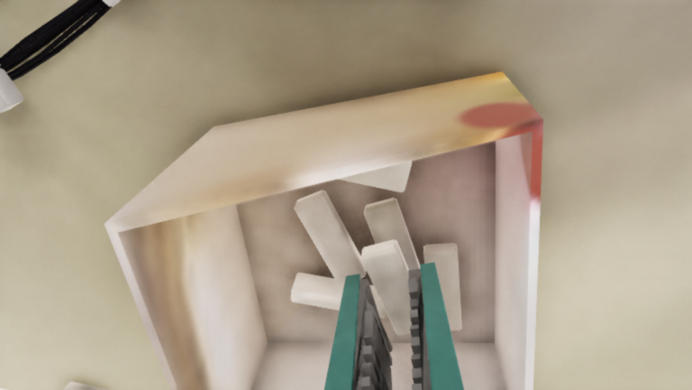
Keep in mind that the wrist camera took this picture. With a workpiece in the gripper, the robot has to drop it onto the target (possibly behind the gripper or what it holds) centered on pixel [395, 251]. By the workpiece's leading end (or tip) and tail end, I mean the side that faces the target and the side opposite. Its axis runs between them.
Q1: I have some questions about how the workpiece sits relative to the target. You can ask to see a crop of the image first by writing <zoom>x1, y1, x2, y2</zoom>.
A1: <zoom>310, 150, 530, 370</zoom>
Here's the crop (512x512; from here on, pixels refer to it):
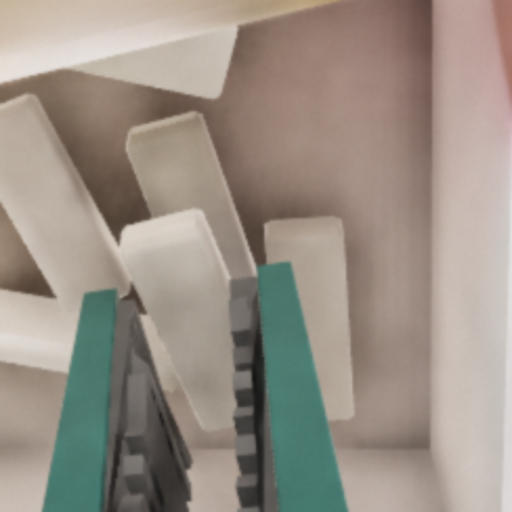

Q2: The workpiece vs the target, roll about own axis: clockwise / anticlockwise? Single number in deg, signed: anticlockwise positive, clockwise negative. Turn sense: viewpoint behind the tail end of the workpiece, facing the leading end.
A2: 1

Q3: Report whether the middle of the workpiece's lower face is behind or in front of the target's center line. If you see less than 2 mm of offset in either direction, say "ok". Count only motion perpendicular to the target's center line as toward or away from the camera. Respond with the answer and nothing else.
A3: behind

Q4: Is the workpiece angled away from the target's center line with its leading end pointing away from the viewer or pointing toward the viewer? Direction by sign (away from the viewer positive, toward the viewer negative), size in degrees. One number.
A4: -5

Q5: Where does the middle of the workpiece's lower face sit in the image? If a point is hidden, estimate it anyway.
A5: (202, 309)

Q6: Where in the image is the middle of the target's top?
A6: (198, 237)

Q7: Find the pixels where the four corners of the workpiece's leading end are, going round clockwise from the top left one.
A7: (119, 224), (200, 203), (278, 388), (203, 404)

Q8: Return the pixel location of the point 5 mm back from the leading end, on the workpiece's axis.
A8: (202, 337)

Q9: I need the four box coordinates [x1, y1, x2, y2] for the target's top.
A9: [122, 125, 269, 337]

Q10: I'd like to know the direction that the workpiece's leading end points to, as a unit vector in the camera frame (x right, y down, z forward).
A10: [0.09, -0.52, 0.85]

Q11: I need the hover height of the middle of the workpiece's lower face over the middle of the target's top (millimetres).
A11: 11.2

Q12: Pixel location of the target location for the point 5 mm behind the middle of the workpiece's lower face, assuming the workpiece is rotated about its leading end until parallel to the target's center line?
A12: (201, 334)

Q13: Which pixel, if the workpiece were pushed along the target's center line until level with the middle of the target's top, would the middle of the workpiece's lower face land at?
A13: (203, 260)
